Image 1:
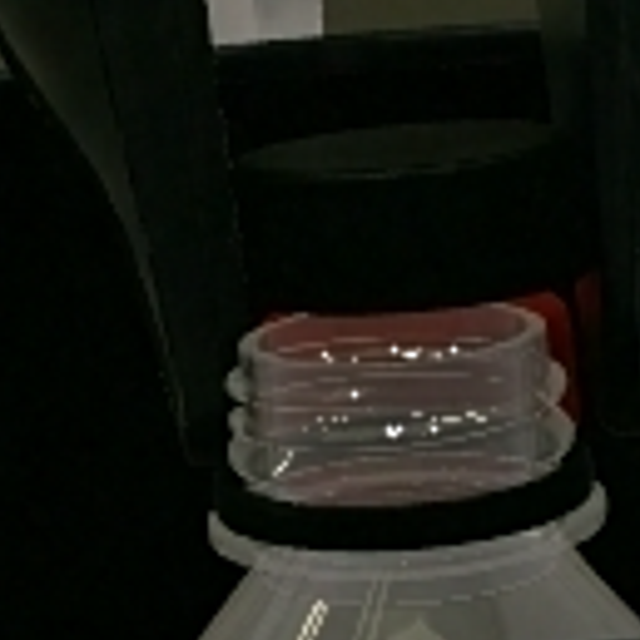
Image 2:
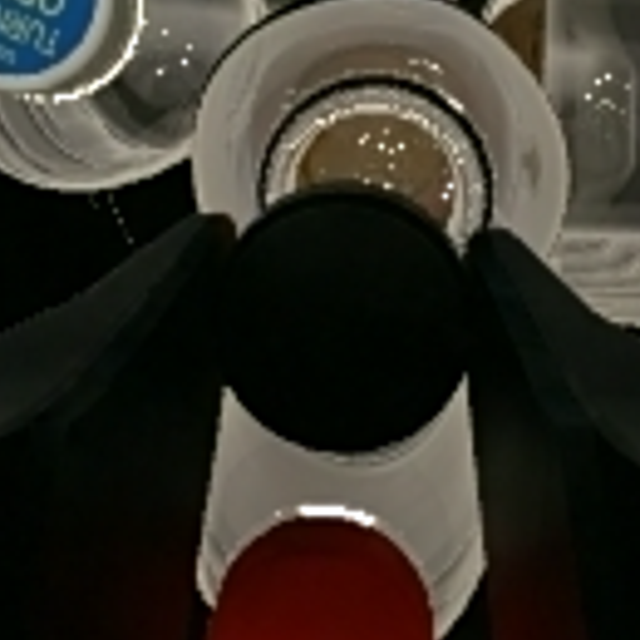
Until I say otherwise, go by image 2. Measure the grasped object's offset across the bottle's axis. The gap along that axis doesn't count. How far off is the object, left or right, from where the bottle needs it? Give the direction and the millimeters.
3.3 mm left

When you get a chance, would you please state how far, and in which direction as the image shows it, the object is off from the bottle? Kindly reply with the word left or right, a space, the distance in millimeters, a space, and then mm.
left 3.3 mm

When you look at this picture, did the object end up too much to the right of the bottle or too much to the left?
left

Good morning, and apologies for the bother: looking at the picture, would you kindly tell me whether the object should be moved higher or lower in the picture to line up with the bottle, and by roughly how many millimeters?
Higher, by 12.1 mm

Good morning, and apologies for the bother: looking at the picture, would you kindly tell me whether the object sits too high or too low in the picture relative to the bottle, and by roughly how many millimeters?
Too low, by 12.1 mm

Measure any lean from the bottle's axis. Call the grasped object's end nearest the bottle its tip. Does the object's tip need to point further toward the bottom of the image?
Yes

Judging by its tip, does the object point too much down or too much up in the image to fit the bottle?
up
